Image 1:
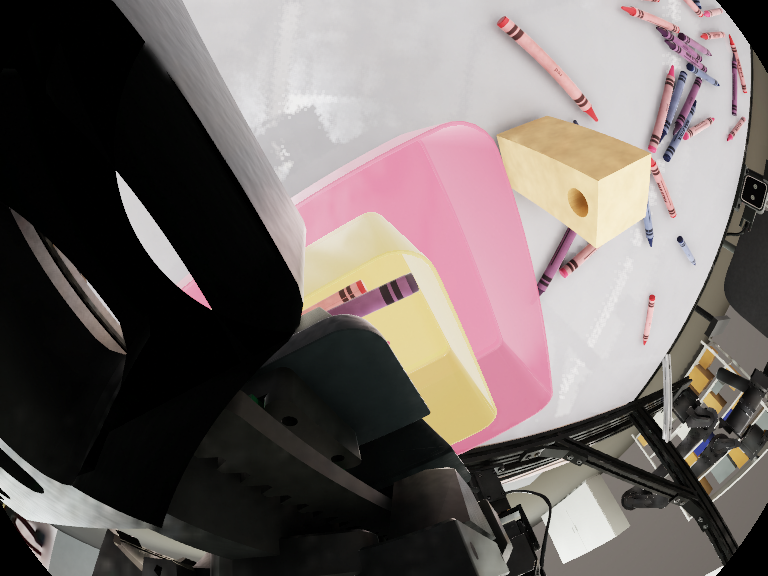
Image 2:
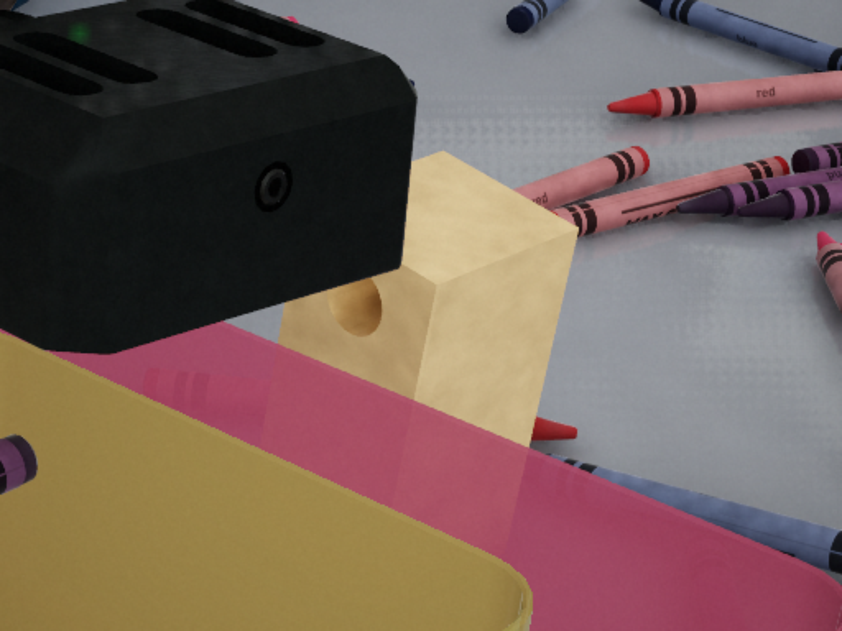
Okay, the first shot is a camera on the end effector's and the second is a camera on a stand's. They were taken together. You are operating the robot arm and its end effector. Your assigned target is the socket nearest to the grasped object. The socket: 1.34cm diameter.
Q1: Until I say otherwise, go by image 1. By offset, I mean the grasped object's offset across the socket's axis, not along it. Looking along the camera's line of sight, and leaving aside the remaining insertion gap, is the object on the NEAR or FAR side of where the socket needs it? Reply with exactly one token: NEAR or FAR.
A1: FAR
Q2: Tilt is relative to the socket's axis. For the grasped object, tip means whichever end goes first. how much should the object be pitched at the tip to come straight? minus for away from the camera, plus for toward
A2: -1.6°
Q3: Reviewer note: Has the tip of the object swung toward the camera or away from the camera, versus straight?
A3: The tip has swung 1.6° toward the camera.
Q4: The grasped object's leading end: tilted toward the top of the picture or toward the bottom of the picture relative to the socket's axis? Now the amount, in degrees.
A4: 2.3° down
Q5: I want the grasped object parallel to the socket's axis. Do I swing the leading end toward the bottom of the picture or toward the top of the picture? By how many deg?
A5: 2.3° up
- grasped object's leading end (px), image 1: (415, 281)
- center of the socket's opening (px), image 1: (577, 202)
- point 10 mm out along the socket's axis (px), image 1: (561, 211)
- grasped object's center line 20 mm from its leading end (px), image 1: (369, 302)
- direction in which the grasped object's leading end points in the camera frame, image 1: [0.90, -0.42, -0.11]
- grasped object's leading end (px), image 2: (23, 456)
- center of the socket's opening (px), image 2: (354, 300)
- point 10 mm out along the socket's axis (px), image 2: (315, 315)
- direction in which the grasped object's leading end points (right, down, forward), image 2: [0.68, -0.31, 0.66]
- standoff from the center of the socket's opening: 77.9 mm
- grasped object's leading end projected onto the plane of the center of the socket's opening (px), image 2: (354, 322)
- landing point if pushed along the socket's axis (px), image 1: (571, 200)
